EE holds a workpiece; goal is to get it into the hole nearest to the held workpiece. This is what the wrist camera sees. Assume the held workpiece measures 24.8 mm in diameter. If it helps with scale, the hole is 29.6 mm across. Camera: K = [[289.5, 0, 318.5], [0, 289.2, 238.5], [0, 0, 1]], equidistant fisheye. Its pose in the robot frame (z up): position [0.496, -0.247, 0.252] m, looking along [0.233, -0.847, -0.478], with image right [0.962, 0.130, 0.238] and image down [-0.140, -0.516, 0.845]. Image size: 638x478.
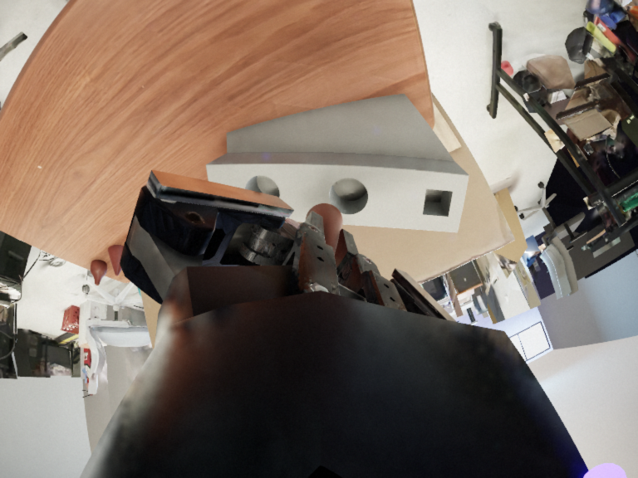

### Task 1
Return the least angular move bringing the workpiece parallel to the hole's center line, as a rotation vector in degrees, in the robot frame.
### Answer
[11, -6, 9]

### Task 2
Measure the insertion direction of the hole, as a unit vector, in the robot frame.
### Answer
[0.42, -0.45, -0.79]

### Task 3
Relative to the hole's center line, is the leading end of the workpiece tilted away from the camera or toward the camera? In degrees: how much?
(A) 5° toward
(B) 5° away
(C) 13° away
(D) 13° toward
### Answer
C

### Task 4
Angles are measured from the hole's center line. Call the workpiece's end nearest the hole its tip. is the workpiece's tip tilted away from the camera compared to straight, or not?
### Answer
yes

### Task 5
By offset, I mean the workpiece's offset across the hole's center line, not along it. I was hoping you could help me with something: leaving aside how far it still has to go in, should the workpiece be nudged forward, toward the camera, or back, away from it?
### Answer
forward

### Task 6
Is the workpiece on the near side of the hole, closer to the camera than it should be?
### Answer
No

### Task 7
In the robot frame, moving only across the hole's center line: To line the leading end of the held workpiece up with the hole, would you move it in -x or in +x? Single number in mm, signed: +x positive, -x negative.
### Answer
+12.3

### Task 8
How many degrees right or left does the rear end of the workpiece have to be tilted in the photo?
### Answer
7° left.

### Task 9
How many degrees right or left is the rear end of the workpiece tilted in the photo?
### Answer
7° right.

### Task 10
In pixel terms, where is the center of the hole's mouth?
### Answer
(348, 196)

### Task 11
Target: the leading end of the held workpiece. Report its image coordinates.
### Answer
(324, 221)

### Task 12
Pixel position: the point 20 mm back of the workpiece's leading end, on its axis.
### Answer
(324, 230)

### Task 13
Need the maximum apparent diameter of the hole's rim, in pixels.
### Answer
39 px

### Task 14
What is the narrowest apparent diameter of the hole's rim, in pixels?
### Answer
36 px

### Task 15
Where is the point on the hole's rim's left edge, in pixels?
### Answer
(329, 191)

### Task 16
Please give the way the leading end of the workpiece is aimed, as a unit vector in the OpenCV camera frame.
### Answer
[0.00, -0.32, 0.95]

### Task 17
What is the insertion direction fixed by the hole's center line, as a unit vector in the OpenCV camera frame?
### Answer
[0.16, -0.49, 0.85]

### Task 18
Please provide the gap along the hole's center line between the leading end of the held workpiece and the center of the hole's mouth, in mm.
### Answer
33.9 mm

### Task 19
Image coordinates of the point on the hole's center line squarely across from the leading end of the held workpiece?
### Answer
(344, 215)

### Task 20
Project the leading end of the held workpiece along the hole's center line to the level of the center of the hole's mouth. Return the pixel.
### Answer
(330, 202)
